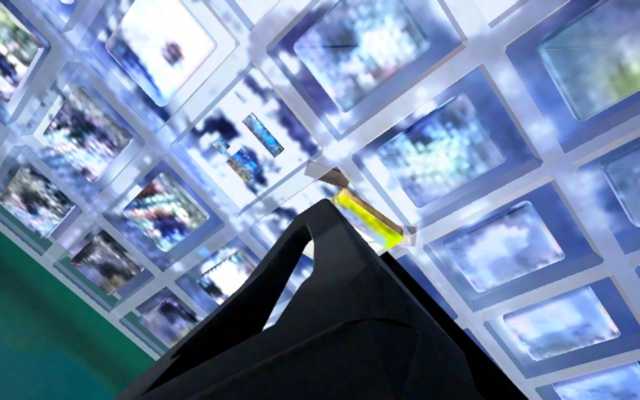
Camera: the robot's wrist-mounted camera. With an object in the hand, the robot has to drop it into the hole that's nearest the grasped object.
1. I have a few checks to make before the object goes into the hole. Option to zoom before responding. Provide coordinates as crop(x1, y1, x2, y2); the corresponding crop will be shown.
crop(170, 0, 520, 350)
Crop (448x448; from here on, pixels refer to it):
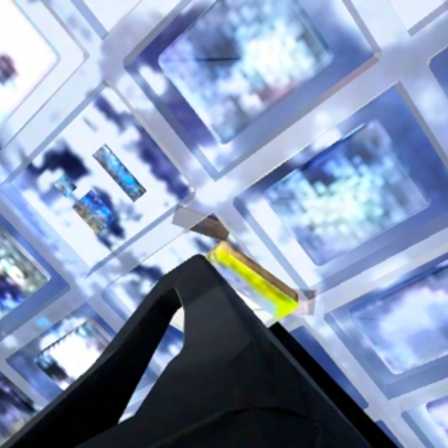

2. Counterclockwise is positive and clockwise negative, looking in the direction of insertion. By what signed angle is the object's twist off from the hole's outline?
+12°

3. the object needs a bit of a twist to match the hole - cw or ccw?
cw

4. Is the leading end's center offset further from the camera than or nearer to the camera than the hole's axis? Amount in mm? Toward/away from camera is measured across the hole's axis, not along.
Nearer, 8.3 mm

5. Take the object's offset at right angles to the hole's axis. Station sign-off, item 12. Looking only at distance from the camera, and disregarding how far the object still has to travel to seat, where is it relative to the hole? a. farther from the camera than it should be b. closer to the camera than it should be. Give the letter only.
b

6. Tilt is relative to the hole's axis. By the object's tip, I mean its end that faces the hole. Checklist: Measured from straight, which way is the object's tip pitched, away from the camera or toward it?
The tip is pitched 11° toward the camera.

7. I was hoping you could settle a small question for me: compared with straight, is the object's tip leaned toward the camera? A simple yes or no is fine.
Yes
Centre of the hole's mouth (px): (190, 301)
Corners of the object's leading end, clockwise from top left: (155, 301), (223, 236), (301, 293), (225, 346)
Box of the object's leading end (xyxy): [155, 236, 301, 346]
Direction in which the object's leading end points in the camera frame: [0.20, -0.62, 0.76]
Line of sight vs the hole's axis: 35°
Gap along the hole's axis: 5.3 mm
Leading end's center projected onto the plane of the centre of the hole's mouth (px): (226, 287)
